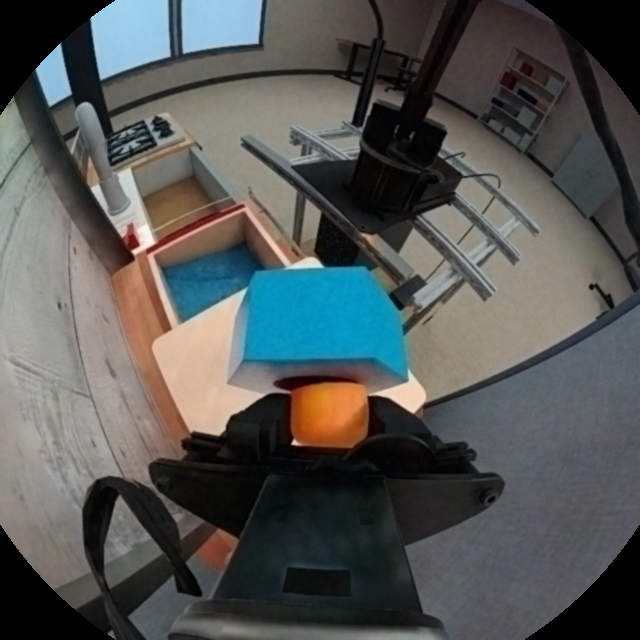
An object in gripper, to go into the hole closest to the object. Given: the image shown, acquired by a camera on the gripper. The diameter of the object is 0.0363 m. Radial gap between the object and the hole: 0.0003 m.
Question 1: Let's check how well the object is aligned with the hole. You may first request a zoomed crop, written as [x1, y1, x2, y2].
[270, 320, 440, 490]
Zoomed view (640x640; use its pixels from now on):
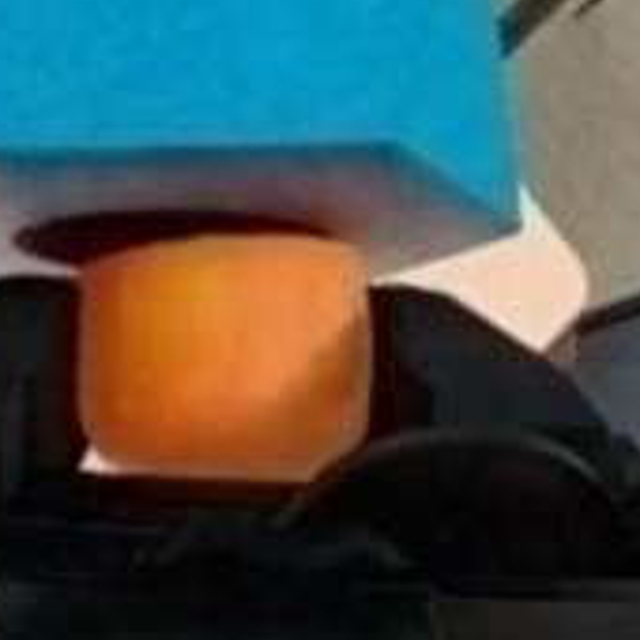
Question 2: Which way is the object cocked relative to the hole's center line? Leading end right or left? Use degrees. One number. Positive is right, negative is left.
-3
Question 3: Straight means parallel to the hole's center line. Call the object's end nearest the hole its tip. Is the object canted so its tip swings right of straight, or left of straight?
Left
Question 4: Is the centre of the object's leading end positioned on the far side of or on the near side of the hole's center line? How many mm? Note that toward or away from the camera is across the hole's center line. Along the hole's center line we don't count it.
Unclear from this view: probably between 6.0 mm to the near side and 4.0 mm to the far side. A closer look or another angle would help.
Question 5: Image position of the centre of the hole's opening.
[172, 248]
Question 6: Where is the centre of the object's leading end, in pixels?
[217, 256]
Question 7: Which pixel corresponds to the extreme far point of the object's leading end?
[214, 280]
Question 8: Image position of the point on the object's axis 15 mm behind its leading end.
[225, 374]
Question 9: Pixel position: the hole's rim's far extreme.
[174, 275]
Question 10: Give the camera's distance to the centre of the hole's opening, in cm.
12.7 cm
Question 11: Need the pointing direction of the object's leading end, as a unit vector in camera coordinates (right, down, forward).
[-0.06, -0.89, 0.44]
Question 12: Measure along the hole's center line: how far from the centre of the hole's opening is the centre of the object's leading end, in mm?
1.5 mm
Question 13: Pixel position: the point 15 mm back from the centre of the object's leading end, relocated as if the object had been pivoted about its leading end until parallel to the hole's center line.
[218, 374]
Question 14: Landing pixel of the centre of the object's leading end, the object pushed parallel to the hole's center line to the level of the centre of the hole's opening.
[217, 244]
